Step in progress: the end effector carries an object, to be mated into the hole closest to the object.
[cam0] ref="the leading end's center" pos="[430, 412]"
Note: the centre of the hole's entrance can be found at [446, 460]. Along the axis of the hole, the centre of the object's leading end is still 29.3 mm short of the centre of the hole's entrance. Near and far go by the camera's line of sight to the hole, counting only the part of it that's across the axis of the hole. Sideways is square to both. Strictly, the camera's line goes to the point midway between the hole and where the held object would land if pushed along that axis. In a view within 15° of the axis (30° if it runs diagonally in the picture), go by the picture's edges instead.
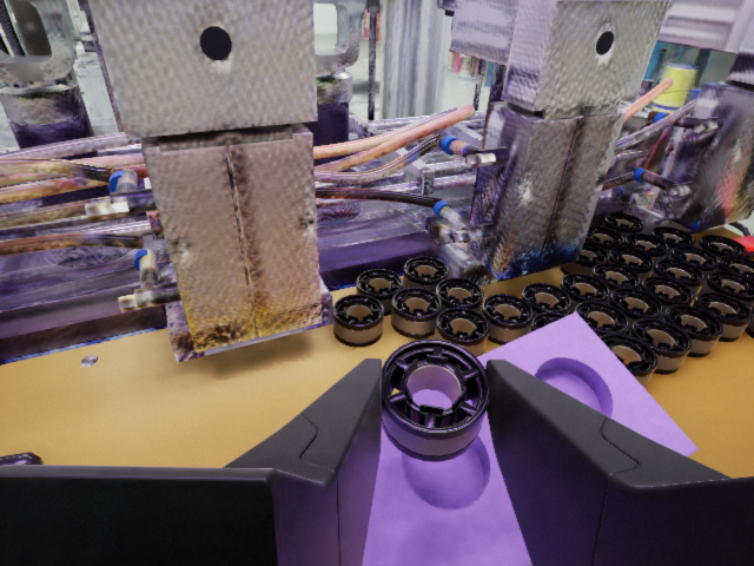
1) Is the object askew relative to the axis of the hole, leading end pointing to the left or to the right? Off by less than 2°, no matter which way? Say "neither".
Right
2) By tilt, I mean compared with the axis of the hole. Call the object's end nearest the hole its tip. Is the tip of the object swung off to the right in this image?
Yes.
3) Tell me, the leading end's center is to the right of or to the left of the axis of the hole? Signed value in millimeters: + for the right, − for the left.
-9.9
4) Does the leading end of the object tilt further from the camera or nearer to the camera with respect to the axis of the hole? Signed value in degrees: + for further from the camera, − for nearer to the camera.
-3.6
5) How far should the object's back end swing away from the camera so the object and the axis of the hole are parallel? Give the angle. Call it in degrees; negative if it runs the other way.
-3.6
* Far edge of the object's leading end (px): [452, 375]
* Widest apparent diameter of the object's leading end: 103 px
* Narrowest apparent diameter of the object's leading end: 91 px
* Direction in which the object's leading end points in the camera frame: [0.01, 0.71, 0.71]
